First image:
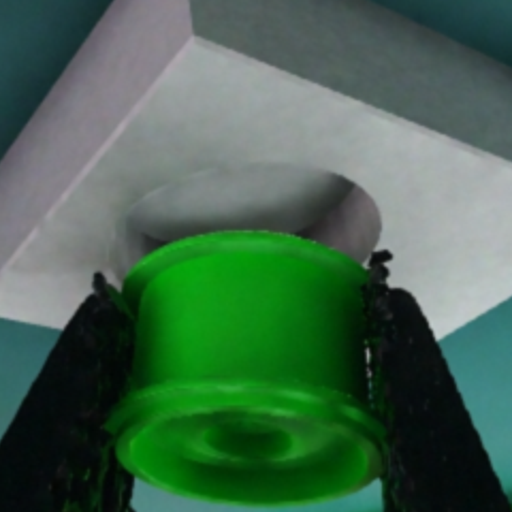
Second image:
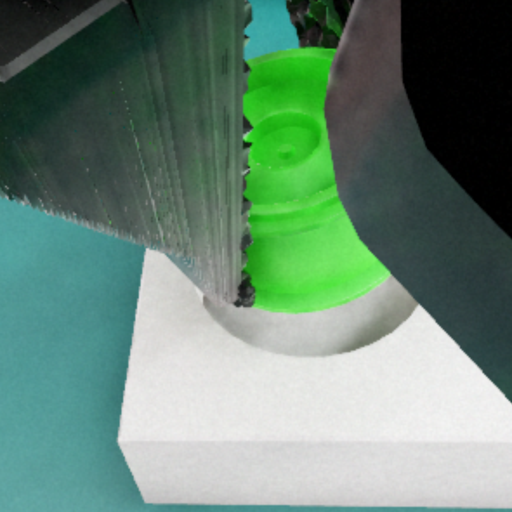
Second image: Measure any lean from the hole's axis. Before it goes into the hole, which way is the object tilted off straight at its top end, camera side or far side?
Camera side

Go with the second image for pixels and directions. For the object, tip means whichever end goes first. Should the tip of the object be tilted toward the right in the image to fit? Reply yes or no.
no

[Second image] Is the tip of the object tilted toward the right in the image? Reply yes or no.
yes

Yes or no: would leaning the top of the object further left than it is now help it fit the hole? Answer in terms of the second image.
no
